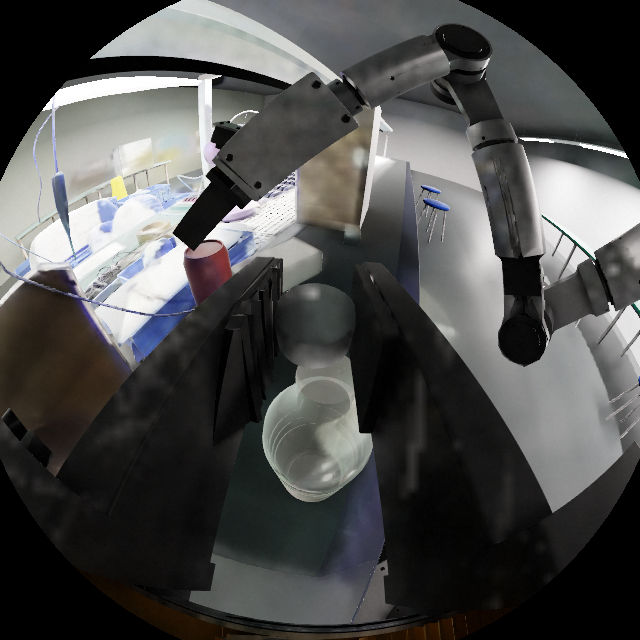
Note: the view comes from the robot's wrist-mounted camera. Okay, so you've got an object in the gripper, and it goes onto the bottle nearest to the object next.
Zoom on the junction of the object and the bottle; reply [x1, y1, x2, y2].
[230, 280, 410, 460]
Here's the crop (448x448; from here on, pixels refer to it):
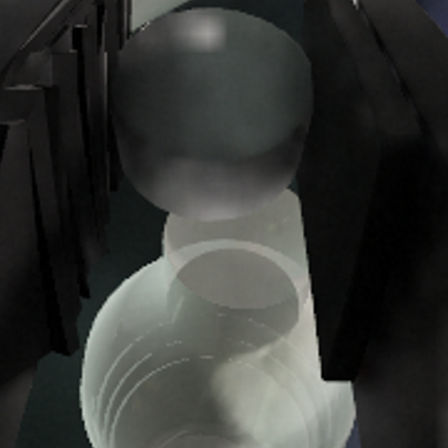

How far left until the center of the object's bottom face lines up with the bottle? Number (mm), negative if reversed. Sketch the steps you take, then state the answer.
Bottom at (209, 142), bottle at (244, 237)
Gap along the axis ≈ 8.6 mm
Pushed straight on, it lands at (207, 181)
Its miss has a component of 42.0 px left
Scale that way ≈ 7.08 px/mm
Offset = 42.0 / 7.08 = 5.9 mm
Answer: -5.9

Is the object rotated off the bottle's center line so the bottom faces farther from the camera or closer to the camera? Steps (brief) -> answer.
Bottom at (209, 142)
10 mm back along its center line: (211, 95)
If it were straight, that would be at (213, 88)
The difference has a component of 6.9 px closer to the camera
At about 5.59 px/mm, that's 6.9 / 5.59 = 1.2 mm
Its rear end leans asin(1.2 / 10) = 7° that way, so its bottom points farther from the camera
Answer: Farther

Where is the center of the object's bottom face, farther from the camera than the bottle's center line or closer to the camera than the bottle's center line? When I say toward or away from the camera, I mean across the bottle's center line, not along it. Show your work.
Bottom at (209, 142), bottle at (244, 237)
Gap along the axis ≈ 8.6 mm
Pushed straight on, it lands at (207, 181)
Its miss has a component of 52.3 px farther from the camera
Scale that way ≈ 5.72 px/mm
Offset = 52.3 / 5.72 = 9.1 mm
Answer: Farther

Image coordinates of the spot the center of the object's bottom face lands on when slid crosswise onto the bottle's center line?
(249, 200)
